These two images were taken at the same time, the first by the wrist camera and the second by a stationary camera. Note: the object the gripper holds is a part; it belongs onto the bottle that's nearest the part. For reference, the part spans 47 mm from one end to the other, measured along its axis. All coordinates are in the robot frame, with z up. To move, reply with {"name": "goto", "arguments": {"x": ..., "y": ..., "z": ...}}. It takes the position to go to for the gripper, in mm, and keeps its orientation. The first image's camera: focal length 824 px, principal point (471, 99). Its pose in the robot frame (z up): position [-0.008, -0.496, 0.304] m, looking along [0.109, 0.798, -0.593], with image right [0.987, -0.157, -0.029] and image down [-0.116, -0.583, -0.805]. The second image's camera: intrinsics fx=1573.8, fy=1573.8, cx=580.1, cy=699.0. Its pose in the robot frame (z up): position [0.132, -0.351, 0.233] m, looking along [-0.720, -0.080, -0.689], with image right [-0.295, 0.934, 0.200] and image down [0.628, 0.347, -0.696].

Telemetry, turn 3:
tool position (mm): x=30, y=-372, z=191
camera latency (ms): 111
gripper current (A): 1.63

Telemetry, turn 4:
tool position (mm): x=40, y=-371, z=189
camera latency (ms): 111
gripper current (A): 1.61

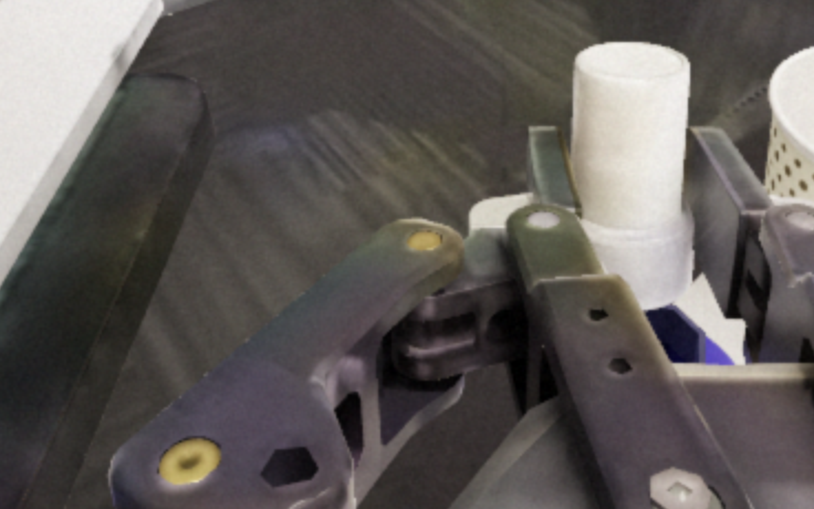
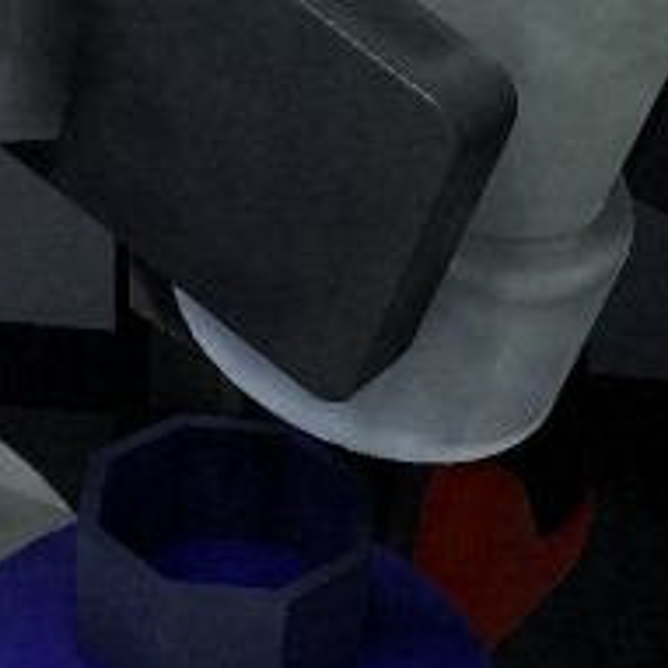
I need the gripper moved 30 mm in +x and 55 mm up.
{"name": "goto", "arguments": {"x": 70, "y": -371, "z": 244}}

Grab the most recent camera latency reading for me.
111 ms

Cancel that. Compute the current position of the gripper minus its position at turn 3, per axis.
x=10, y=1, z=-2

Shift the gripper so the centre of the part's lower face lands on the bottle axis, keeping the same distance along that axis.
{"name": "goto", "arguments": {"x": 46, "y": -378, "z": 189}}
